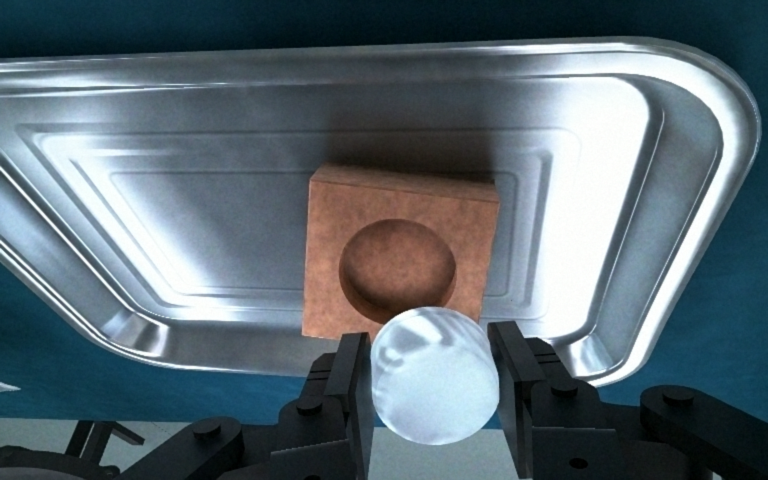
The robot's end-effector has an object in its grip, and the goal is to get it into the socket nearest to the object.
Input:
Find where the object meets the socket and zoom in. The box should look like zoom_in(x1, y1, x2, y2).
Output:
zoom_in(270, 150, 600, 480)
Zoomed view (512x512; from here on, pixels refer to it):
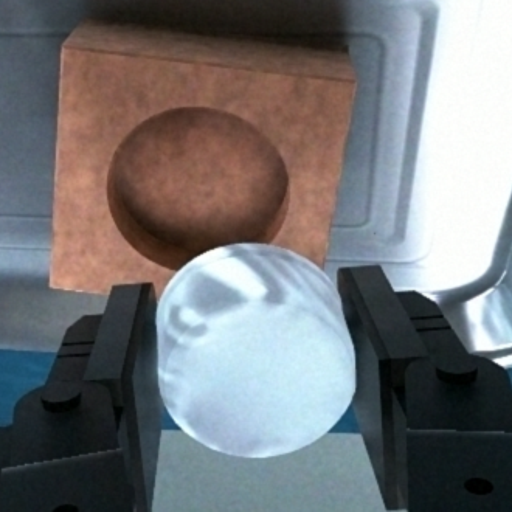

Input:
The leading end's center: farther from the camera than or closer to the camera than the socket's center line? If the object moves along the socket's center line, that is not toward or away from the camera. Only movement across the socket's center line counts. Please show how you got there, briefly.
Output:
Leading end at (249, 322), socket at (197, 193)
Gap along the axis ≈ 29.9 mm
Pushed straight in, it lands at (252, 242)
Its miss has a component of 43.3 px farther from the camera
Scale that way ≈ 4.49 px/mm
Offset = 43.3 / 4.49 = 9.6 mm
Answer: farther

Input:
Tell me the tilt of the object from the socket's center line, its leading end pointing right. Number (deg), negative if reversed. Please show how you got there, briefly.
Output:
Leading end at (249, 322)
10 mm back along its center line: (252, 358)
If it were straight, that would be at (248, 356)
The difference has a component of 4.4 px right
At about 6.22 px/mm, that's 4.4 / 6.22 = 0.7 mm
Its rear end leans asin(0.7 / 10) = 4° that way, so its leading end points left
Answer: -4

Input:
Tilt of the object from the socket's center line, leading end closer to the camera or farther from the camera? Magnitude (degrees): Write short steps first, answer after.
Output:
Leading end at (249, 322)
10 mm back along its center line: (252, 358)
If it were straight, that would be at (248, 356)
The difference has a component of 1.2 px farther from the camera
At about 5.25 px/mm, that's 1.2 / 5.25 = 0.2 mm
Its rear end leans asin(0.2 / 10) = 1° that way, so its leading end points closer to the camera
Answer: 1° closer
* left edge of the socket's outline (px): (106, 183)
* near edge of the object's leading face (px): (259, 240)
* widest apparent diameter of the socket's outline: 184 px
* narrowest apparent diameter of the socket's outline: 166 px
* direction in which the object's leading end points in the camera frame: [0.02, -0.38, 0.92]
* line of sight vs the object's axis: 34°
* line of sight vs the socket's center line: 25°
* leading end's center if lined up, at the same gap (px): (184, 265)
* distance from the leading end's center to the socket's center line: 15.3 mm
